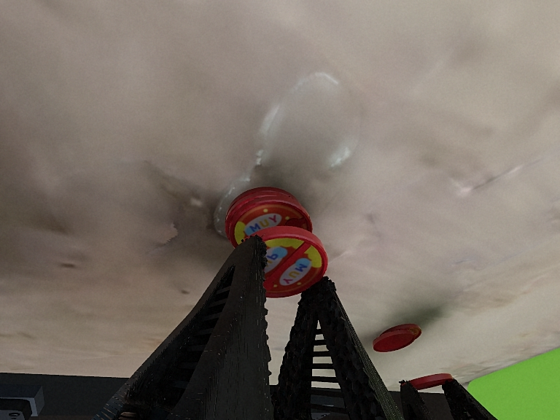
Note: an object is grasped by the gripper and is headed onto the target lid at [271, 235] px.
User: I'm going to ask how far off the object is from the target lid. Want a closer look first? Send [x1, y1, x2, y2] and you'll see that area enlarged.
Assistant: [180, 170, 350, 340]
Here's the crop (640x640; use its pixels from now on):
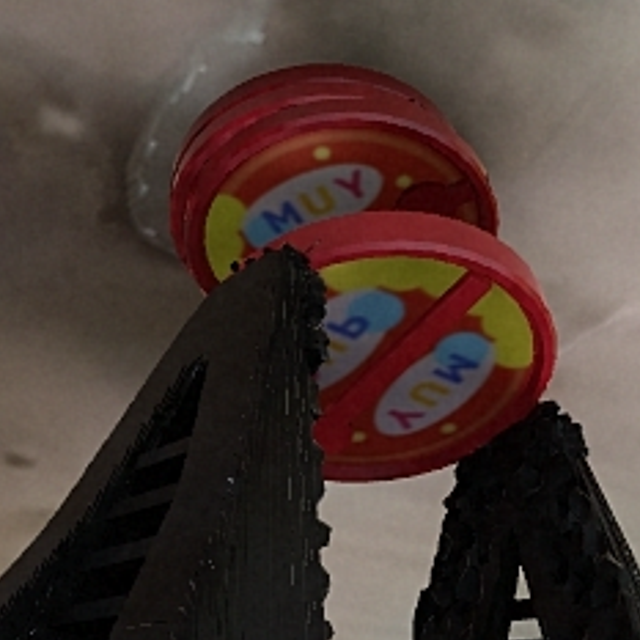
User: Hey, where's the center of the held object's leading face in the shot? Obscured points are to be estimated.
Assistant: (375, 344)
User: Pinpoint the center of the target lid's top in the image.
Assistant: (344, 246)
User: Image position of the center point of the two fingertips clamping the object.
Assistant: (404, 348)
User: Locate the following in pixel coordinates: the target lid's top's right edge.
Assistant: (501, 228)
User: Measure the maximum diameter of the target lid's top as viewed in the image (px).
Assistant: 316
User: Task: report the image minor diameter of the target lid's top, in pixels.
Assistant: 233
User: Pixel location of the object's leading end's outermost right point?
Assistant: (546, 324)
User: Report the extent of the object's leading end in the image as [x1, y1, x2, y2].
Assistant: [199, 210, 545, 449]
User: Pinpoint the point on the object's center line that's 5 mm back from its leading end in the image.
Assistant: (379, 372)
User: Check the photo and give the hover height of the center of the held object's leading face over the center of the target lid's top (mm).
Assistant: 17
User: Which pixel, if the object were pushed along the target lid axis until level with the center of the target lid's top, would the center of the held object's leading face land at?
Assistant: (365, 261)
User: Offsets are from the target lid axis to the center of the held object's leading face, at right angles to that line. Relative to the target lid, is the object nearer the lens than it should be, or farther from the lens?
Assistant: Farther
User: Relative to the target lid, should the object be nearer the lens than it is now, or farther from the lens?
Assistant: Nearer
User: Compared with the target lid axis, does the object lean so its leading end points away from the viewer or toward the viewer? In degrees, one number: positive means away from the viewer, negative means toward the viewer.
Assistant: 1
